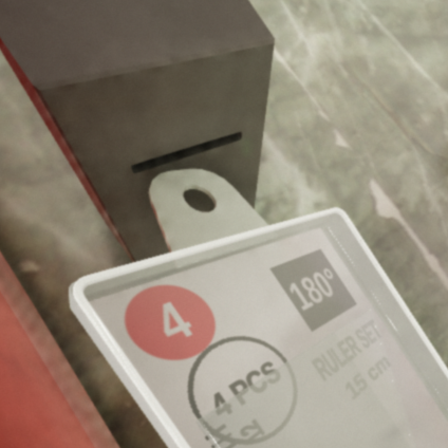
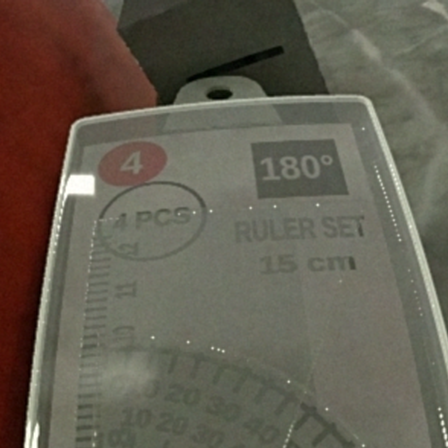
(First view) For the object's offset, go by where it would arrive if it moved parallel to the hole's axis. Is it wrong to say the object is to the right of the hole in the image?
Yes

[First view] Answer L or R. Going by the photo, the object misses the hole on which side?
L

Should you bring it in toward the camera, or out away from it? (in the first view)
Out away from it

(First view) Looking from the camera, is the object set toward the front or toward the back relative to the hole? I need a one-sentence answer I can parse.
It is set toward the front.

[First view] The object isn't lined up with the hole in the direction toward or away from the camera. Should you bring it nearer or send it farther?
Farther

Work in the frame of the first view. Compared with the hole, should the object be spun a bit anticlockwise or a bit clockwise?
anticlockwise

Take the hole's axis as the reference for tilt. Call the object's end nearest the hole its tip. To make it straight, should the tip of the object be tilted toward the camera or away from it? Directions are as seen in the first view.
The tip should be tilted 2° away from the camera.

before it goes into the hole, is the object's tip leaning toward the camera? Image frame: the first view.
yes

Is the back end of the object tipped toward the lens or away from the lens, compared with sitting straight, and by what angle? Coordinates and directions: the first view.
Away from the lens, 2°
